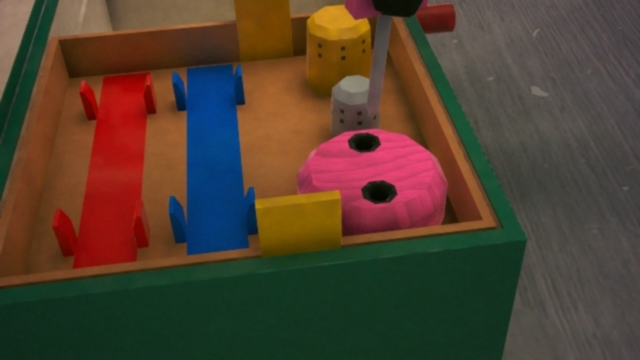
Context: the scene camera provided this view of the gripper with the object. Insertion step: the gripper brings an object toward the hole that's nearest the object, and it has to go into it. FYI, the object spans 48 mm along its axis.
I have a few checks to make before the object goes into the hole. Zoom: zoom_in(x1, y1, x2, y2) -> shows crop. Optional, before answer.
zoom_in(290, 0, 460, 170)
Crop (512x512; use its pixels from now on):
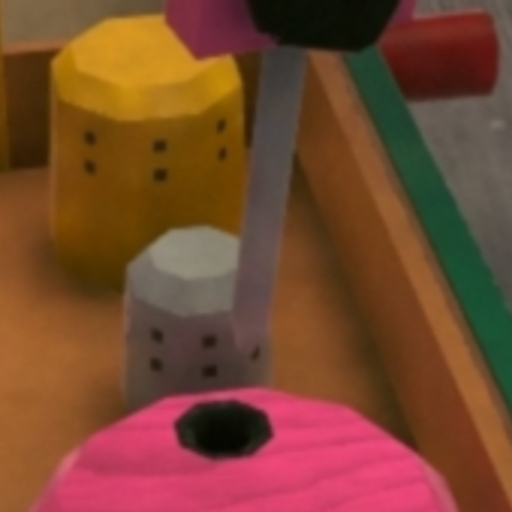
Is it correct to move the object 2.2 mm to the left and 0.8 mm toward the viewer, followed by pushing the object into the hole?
No. Swing the object's top 5 degrees to the left and 3 degrees away from the viewer, pivoting on its bottom. Then make that move, and guide it straight in.
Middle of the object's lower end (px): (245, 350)
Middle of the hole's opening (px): (223, 429)
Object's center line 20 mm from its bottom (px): (267, 188)
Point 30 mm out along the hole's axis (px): (226, 180)
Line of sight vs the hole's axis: 53 degrees
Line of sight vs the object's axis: 51 degrees
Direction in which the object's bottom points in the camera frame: [-0.05, 0.72, 0.69]
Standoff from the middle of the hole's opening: 9.5 mm
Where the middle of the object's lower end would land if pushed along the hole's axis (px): (244, 424)
